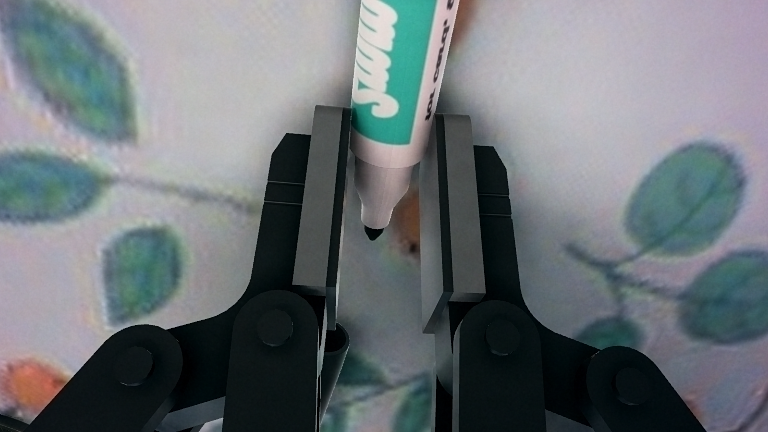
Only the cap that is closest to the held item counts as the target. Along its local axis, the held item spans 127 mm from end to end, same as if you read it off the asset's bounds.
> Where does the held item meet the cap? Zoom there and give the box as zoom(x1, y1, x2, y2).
zoom(200, 92, 540, 432)
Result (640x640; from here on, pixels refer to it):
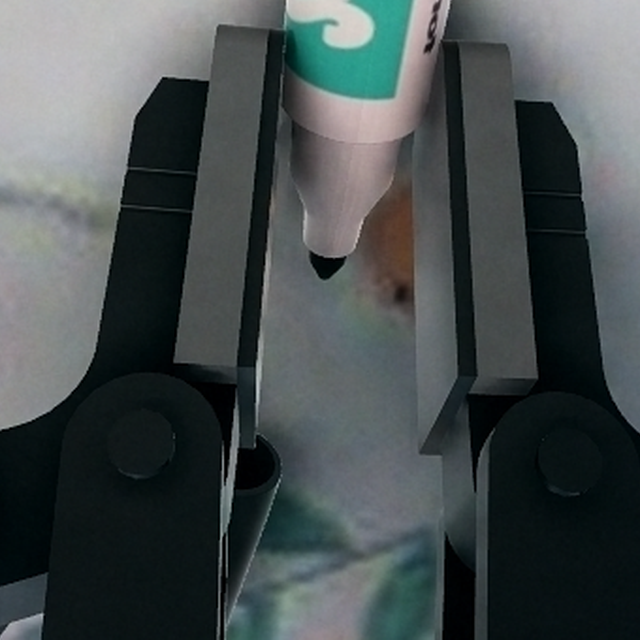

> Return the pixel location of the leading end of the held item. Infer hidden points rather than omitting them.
(324, 275)

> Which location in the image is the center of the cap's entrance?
(230, 457)

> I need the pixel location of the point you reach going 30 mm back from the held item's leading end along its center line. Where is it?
(356, 71)

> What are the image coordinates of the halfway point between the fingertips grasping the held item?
(352, 141)

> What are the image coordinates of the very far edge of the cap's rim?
(240, 429)

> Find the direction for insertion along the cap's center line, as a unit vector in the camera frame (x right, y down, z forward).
[-0.28, 0.85, 0.44]

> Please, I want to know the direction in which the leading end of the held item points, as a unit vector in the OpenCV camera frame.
[-0.13, 0.74, 0.66]

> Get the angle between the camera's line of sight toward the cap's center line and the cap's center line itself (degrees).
50.3°

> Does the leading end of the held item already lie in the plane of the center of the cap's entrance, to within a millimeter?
no

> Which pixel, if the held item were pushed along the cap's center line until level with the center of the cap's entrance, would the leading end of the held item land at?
(259, 476)

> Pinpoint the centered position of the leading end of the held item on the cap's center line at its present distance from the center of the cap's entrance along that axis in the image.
(291, 256)

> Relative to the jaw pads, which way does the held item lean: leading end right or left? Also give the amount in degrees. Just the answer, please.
left, 2.4°

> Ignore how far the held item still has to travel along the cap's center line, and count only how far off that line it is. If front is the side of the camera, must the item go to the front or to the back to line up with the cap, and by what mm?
To the back, 2 mm.

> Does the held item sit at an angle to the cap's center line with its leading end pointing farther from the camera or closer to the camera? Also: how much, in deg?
farther, 15.3°

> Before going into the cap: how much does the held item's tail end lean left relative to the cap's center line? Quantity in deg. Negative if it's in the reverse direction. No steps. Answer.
+6.8

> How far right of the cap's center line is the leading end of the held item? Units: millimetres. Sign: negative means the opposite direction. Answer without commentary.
+5

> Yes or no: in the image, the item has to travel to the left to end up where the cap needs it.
Yes
